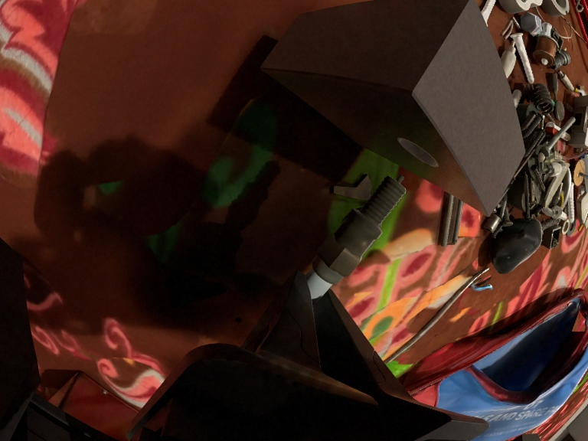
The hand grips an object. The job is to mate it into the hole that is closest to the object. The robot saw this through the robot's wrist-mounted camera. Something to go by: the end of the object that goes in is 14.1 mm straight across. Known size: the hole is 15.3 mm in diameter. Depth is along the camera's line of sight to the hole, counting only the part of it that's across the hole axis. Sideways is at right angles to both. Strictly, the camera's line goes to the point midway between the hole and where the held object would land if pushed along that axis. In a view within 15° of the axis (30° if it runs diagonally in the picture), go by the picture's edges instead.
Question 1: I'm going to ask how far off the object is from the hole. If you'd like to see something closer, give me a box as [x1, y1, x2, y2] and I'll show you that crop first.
[310, 90, 520, 300]
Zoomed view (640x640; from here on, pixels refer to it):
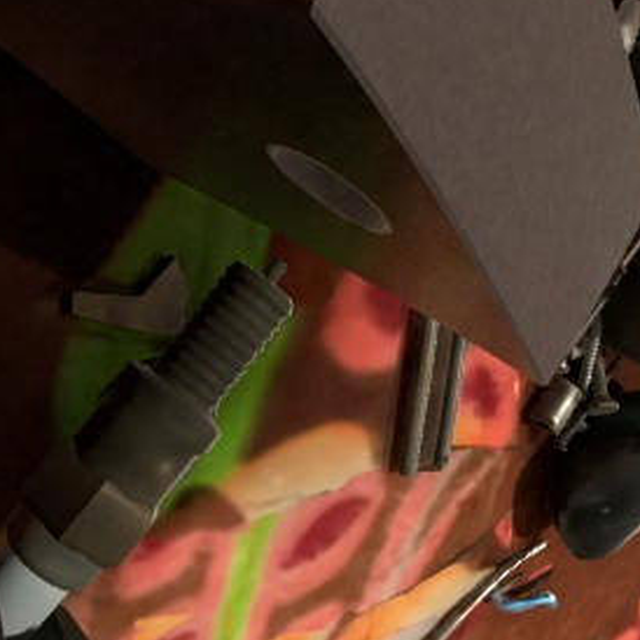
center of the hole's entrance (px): (329, 190)
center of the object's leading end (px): (281, 261)
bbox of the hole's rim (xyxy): [272, 149, 386, 230]
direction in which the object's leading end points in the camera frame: [0.58, -0.78, -0.22]
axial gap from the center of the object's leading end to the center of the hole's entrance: 9 mm
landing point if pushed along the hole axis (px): (323, 196)
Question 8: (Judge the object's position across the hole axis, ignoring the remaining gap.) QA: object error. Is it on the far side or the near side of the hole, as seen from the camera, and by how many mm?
Far side, 4 mm
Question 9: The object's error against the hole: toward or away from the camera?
Away
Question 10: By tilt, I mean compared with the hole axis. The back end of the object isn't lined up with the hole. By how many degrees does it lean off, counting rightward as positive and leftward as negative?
-3°
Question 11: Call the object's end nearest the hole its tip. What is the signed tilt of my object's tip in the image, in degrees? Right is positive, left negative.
3°
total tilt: 3°
